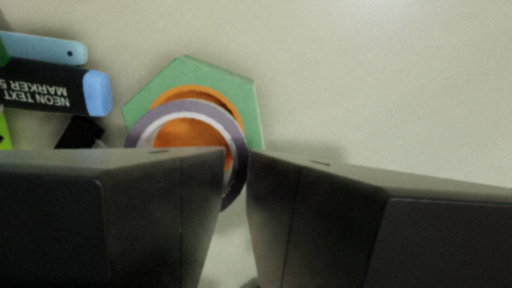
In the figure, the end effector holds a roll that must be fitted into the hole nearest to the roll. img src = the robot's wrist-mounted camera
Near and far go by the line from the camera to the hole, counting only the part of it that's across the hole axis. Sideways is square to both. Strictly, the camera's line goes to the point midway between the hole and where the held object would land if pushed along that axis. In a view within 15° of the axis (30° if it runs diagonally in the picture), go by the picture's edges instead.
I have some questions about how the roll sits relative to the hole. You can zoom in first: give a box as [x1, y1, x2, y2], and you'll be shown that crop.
[130, 58, 360, 288]
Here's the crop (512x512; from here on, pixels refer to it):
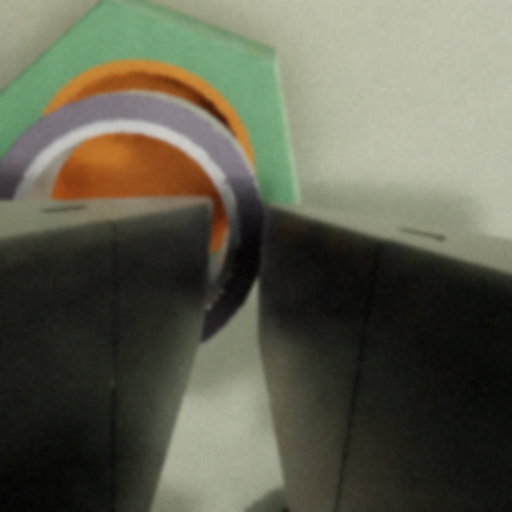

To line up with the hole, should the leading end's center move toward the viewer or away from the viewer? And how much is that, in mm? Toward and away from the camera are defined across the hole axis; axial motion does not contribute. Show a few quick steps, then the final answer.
Leading end at [140, 211], hole at [143, 171]
Gap along the axis ≈ 37.5 mm
Pushed straight in, it lands at [178, 144]
Its miss has a component of 41.1 px toward the viewer
Scale that way ≈ 4.63 px/mm
Offset = 41.1 / 4.63 = 8.9 mm
Final answer: Away, 8.9 mm

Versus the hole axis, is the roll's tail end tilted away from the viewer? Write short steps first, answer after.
If it were straight, the roll would be seen about 24° from end-on
It's seen about 13° from end-on
Its tail end leans 24 - 13 = 11° toward the viewer, so its leading end points away from the viewer
Final answer: No

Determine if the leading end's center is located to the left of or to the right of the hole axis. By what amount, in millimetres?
Right, 3.2 mm

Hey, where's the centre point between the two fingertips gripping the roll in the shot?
[242, 226]

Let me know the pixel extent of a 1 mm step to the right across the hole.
5.0

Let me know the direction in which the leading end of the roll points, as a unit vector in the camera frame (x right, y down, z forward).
[-0.07, -0.17, 0.98]

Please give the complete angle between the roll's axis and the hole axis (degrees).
11 degrees
